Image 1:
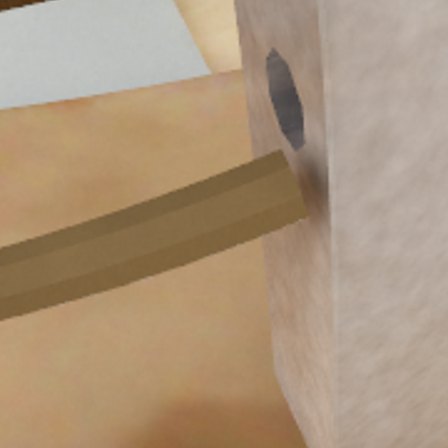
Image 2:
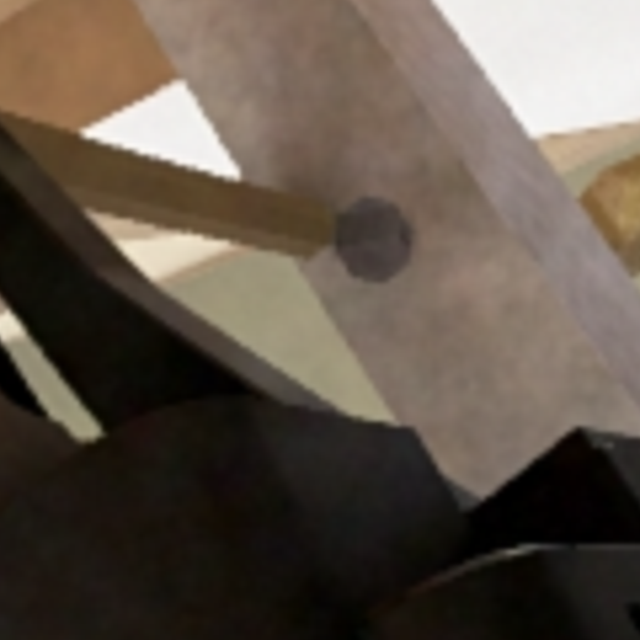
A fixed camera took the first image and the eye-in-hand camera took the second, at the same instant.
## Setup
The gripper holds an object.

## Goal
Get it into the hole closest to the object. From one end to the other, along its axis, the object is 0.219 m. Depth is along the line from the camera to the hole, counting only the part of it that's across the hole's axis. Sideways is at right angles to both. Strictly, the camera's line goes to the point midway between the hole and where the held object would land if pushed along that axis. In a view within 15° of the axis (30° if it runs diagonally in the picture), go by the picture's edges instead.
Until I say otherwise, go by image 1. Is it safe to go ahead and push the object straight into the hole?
Not yet. Swing the object's back end 6° toward the top of the picture and 11° to the near side, pivoting on its leading end. Shift the object 9.9 mm toward the top of the picture and 1.5 mm to the far side. Then push it straight in.
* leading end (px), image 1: (295, 183)
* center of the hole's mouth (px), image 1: (284, 99)
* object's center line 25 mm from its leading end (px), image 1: (90, 258)
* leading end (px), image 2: (306, 229)
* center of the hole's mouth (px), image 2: (373, 239)
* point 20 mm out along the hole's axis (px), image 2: (302, 254)
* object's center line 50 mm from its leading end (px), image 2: (78, 171)
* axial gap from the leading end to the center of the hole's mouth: 1.9 mm
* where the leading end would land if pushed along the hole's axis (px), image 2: (313, 228)
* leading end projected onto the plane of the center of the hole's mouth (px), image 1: (310, 178)
